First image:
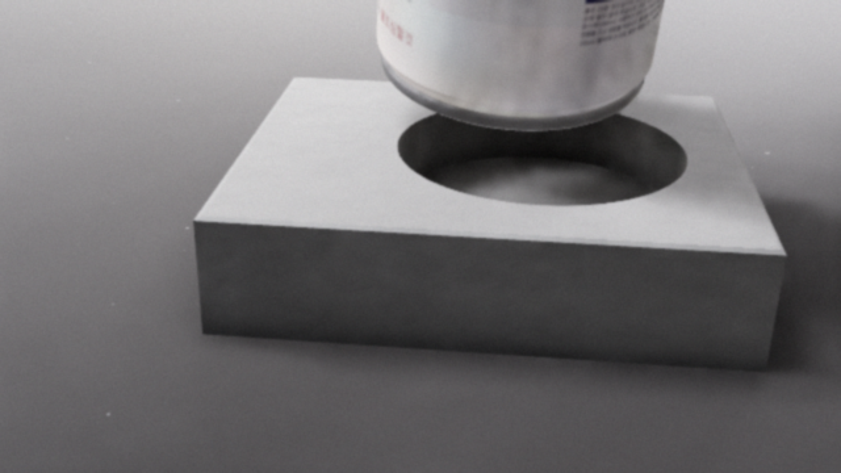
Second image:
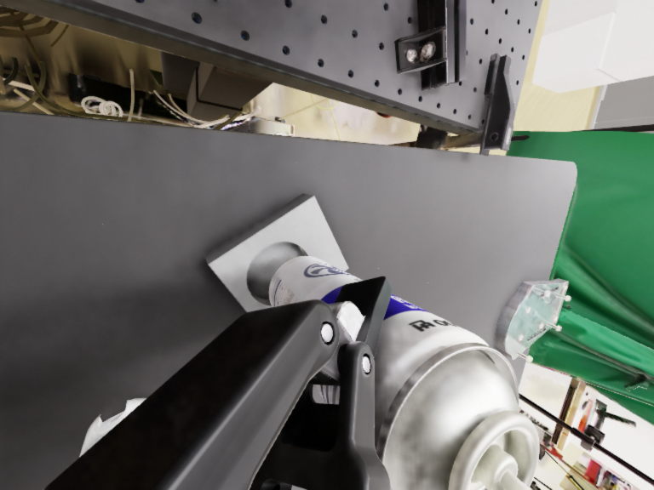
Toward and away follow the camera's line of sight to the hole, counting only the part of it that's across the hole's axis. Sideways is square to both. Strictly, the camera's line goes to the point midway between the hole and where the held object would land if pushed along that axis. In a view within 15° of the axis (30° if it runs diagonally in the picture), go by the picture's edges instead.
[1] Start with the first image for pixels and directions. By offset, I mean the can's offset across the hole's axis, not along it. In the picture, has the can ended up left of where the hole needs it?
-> Yes
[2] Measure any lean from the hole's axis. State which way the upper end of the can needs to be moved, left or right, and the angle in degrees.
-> Left, 3 degrees
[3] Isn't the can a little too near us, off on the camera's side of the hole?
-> No
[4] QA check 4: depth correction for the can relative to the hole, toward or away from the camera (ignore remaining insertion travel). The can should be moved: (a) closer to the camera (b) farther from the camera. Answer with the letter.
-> a
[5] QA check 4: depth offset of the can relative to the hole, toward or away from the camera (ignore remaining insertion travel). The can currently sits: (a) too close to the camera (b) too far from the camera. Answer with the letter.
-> b
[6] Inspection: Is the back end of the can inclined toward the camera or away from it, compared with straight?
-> The back end is inclined 11° toward the camera.
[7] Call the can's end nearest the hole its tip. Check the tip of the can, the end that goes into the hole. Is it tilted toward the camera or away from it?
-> Away from it
